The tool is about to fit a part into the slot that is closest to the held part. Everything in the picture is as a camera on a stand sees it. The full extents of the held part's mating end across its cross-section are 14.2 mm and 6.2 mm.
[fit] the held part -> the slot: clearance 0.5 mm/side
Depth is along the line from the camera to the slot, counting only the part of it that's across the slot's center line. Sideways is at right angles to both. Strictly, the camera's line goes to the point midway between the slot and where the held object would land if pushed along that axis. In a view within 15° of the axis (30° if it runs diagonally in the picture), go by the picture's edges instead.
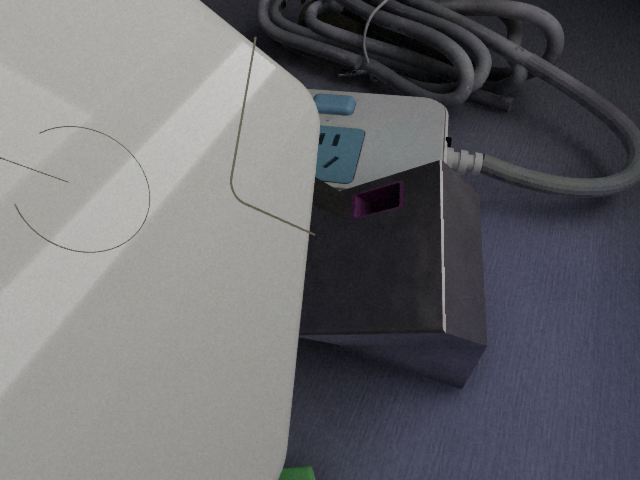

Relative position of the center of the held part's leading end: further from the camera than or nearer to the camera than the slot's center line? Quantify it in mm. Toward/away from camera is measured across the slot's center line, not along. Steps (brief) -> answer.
Leading end at (325, 214), slot at (376, 200)
Gap along the axis ≈ 20.1 mm
Pushed straight in, it lands at (373, 239)
Its miss has a component of 17.3 px nearer to the camera
Scale that way ≈ 2.72 px/mm
Offset = 17.3 / 2.72 = 6.4 mm
Answer: nearer, 6.4 mm
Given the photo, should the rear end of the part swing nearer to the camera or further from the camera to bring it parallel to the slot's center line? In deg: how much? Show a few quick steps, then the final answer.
If it were straight, the part would be seen about 48° from end-on
It's seen about 47° from end-on
Its rear end leans 48 - 47 = 1° nearer to the camera, so its leading end points further from the camera
Answer: further, 1°
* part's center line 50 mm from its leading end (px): (115, 105)
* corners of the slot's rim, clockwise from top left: (355, 195), (399, 182), (399, 206), (354, 217)
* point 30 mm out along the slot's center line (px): (302, 153)
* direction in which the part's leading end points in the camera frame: [0.66, 0.29, 0.70]
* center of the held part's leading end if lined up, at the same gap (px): (330, 171)
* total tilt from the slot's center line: 1°
